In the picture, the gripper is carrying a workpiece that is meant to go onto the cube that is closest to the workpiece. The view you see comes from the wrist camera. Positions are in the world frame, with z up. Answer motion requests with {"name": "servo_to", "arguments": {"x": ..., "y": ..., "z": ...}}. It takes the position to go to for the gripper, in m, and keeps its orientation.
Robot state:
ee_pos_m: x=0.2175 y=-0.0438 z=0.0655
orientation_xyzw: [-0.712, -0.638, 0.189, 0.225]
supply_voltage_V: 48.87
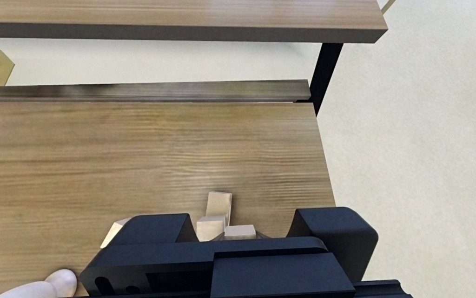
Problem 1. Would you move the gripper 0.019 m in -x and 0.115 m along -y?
{"name": "servo_to", "arguments": {"x": 0.1985, "y": -0.1588, "z": 0.0655}}
